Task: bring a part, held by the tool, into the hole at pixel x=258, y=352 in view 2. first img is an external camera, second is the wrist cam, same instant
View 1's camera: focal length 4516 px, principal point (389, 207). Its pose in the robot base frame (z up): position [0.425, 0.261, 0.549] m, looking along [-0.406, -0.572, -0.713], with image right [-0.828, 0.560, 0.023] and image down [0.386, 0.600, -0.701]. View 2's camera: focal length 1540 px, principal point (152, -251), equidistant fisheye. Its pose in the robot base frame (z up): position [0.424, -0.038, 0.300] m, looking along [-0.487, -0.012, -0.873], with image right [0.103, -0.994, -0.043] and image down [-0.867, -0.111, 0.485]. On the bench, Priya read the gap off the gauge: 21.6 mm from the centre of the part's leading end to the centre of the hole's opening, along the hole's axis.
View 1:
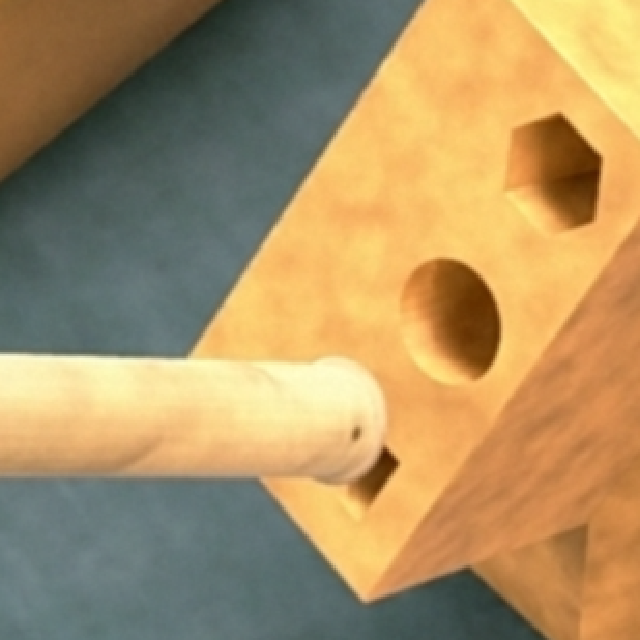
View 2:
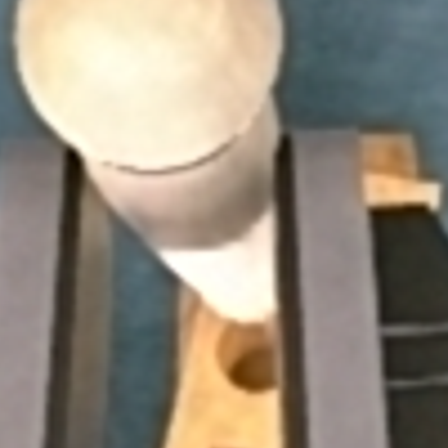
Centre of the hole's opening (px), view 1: (449, 321)
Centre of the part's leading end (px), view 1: (334, 421)
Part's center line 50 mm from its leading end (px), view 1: (109, 417)
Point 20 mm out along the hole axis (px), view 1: (357, 348)
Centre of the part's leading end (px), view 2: (243, 276)
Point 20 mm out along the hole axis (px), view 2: (253, 328)
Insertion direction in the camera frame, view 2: [0.11, 0.59, 0.80]
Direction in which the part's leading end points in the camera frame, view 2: [0.08, 0.39, 0.92]
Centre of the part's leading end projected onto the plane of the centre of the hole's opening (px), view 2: (249, 304)
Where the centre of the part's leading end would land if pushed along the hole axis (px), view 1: (434, 390)
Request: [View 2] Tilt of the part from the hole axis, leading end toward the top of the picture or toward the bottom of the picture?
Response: Up
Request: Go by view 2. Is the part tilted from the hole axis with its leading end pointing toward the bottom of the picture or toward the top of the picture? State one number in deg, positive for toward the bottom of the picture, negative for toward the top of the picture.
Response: -13.1
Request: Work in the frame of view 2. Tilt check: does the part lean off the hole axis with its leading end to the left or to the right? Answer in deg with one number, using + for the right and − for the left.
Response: -1.3
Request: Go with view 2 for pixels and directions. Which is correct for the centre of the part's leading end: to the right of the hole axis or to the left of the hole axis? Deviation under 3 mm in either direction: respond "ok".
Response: ok
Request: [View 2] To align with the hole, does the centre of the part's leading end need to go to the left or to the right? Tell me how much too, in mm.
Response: Right, 1.7 mm
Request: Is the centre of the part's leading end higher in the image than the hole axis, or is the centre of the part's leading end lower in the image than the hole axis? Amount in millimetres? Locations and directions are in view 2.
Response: Higher, 10.4 mm
